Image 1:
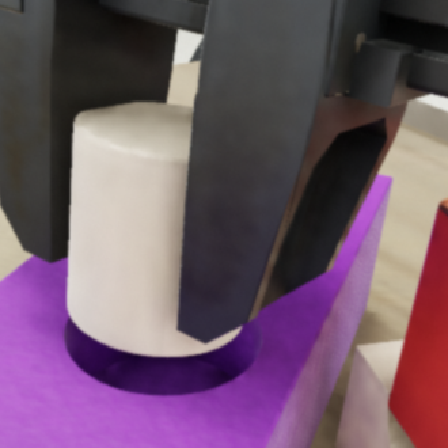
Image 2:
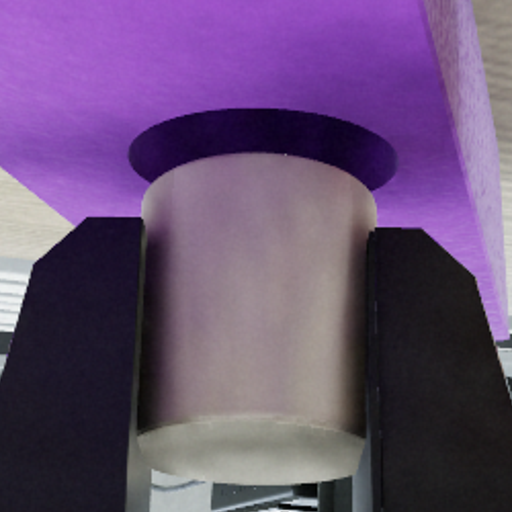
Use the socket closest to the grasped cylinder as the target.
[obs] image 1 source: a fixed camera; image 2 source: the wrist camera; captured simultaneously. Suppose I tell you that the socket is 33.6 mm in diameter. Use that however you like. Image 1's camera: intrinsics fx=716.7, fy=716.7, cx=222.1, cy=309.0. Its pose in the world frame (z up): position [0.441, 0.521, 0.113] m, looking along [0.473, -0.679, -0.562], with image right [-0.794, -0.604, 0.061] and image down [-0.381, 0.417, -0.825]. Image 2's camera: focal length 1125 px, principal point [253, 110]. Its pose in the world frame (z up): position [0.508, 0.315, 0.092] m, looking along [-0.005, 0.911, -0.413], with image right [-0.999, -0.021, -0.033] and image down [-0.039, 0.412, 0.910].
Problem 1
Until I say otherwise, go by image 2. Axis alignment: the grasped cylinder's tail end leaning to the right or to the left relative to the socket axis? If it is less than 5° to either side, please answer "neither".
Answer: neither

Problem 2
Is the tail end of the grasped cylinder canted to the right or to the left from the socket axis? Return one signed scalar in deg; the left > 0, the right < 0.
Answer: -1

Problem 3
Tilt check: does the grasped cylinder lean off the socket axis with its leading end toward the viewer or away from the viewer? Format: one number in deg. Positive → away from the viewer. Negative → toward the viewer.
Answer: 7

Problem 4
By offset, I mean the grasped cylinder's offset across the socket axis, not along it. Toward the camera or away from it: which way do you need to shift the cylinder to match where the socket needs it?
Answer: Toward

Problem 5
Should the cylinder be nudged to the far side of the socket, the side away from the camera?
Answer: No
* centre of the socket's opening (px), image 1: [164, 330]
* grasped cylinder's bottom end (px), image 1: [156, 310]
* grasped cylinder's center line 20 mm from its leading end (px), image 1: [168, 196]
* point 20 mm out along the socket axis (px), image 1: [166, 226]
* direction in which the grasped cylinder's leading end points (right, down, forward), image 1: [-0.14, 0.87, 0.48]
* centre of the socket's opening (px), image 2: [262, 163]
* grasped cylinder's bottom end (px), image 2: [259, 206]
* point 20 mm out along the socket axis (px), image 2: [257, 322]
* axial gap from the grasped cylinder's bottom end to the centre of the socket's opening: 5 mm
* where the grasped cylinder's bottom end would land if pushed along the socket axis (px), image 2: [260, 169]
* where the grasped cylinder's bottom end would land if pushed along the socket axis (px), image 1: [156, 334]
